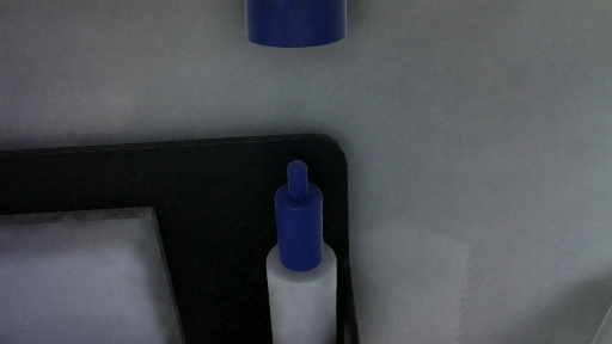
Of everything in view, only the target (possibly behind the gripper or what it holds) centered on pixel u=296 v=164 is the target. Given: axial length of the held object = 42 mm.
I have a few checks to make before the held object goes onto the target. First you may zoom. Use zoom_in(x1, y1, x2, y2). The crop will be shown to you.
zoom_in(210, 0, 460, 250)
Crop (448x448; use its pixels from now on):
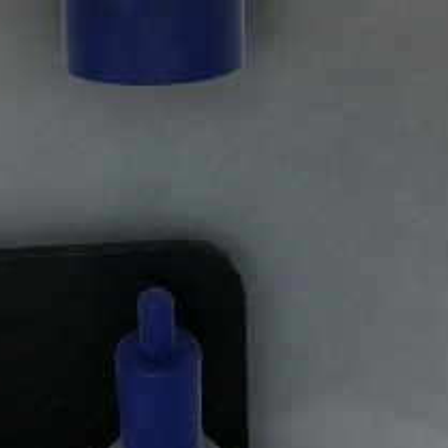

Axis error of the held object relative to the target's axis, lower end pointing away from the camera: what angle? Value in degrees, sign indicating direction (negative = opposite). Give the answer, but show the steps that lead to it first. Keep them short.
If it were straight, the held object would be seen about 70° from end-on
It's seen about 76° from end-on
Its upper end leans 76 - 70 = 6° further from the camera, so its lower end points nearer to the camera
So: -6

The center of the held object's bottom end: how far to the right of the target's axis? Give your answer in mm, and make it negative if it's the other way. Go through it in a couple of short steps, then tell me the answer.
Lower end at (155, 61), target at (155, 294)
Gap along the axis ≈ 30.7 mm
Pushed straight on, it lands at (168, 304)
Its miss has a component of 12.5 px to the right
Scale that way ≈ 8.15 px/mm
Offset = 12.5 / 8.15 = 1.5 mm
So: 1.5

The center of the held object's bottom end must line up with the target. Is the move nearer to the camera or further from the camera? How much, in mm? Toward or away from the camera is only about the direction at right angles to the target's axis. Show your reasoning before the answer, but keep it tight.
Lower end at (155, 61), target at (155, 294)
Gap along the axis ≈ 30.7 mm
Pushed straight on, it lands at (168, 304)
Its miss has a component of 10.7 px nearer to the camera
Scale that way ≈ 4.41 px/mm
Offset = 10.7 / 4.41 = 2.4 mm
So: further, 2.4 mm

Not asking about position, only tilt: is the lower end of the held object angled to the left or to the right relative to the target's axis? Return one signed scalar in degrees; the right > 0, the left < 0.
-1
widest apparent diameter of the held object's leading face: 180 px
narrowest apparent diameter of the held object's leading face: 45 px
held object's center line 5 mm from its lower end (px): (153, 13)
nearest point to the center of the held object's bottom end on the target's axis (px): (140, 54)
